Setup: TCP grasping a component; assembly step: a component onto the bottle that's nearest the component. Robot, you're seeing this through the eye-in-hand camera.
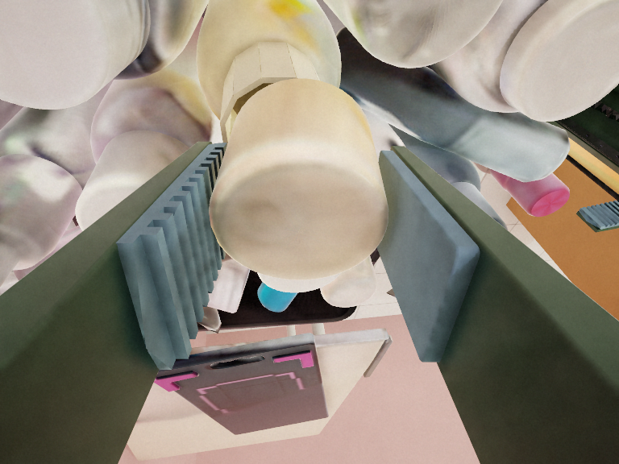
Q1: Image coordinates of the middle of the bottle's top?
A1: (280, 136)
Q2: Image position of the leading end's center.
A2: (302, 150)
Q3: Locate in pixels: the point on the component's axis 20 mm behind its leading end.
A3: (301, 195)
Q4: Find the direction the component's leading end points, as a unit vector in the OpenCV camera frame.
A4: [-0.01, -0.72, 0.69]
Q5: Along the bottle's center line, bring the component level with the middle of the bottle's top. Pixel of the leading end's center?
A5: (299, 140)
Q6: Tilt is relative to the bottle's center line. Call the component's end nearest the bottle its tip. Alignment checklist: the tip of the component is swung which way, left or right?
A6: right
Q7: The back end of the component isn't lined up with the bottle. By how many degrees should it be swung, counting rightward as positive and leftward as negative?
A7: +7°
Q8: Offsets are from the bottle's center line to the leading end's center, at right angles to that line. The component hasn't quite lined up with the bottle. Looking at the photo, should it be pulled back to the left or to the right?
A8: It should be pulled back to the left.
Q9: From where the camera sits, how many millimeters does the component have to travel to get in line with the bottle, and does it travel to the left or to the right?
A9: 5.5 mm, to the left
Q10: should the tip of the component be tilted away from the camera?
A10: no
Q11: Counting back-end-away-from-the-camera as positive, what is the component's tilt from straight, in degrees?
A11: -2 degrees
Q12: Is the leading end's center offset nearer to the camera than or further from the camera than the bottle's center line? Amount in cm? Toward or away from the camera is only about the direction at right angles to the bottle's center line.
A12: 0.23 cm further
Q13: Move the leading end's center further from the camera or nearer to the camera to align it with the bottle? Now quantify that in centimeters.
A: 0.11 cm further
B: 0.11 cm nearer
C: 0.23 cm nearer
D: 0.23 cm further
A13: C
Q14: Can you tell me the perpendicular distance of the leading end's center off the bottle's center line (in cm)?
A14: 0.60
